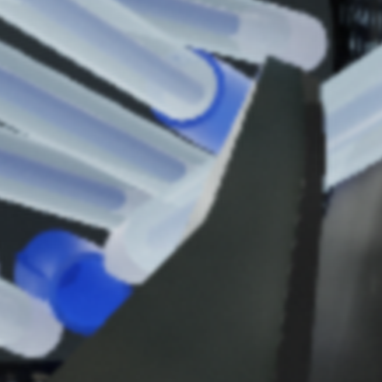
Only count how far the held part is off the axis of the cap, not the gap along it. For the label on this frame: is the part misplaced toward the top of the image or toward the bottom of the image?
Top
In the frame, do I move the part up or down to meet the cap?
down
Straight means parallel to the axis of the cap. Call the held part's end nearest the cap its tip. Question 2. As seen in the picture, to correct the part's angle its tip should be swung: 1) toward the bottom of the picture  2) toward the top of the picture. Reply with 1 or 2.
2
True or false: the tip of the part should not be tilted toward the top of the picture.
False
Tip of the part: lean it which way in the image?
Right
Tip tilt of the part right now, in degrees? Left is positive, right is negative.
+6°
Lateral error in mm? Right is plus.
1.7 mm
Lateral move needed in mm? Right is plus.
-1.7 mm
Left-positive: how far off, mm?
-1.7 mm
